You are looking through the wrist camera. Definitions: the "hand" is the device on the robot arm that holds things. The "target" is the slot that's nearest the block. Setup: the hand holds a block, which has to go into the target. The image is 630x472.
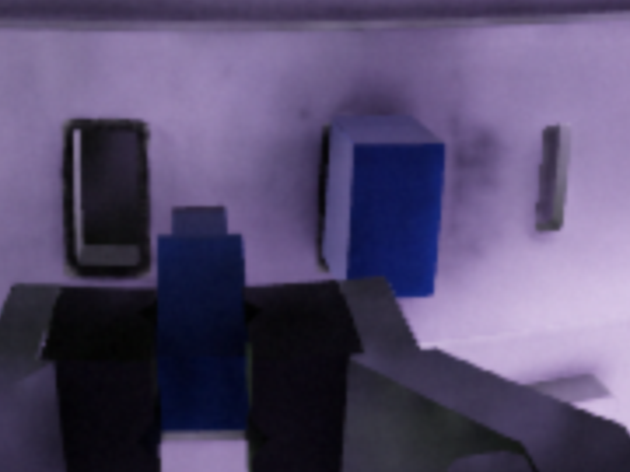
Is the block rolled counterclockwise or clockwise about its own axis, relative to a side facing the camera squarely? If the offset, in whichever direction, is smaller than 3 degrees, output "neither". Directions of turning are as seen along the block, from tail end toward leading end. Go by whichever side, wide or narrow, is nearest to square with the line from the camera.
neither

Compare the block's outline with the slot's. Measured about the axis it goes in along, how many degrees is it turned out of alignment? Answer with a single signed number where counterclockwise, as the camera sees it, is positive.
+2.6 degrees

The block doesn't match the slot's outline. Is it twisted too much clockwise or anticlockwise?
anticlockwise

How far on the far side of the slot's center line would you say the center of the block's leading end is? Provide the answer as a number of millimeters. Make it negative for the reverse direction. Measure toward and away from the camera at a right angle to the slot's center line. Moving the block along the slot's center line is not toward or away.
2.5

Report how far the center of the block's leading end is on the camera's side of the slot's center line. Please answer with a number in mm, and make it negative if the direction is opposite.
-2.5

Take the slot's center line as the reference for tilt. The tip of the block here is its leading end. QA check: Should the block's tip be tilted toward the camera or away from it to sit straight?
The tip should be tilted 5.4° away from the camera.

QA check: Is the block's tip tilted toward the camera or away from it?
The tip is tilted 5.4° toward the camera.
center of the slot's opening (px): (105, 200)
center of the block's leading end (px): (201, 270)
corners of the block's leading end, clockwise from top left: (171, 207), (226, 205), (229, 328), (178, 330)
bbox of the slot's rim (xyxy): [72, 129, 139, 268]
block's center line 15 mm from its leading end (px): (204, 336)
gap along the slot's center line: 16.5 mm
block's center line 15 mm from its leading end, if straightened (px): (206, 326)
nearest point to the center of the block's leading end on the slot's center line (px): (96, 245)
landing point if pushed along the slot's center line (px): (197, 223)
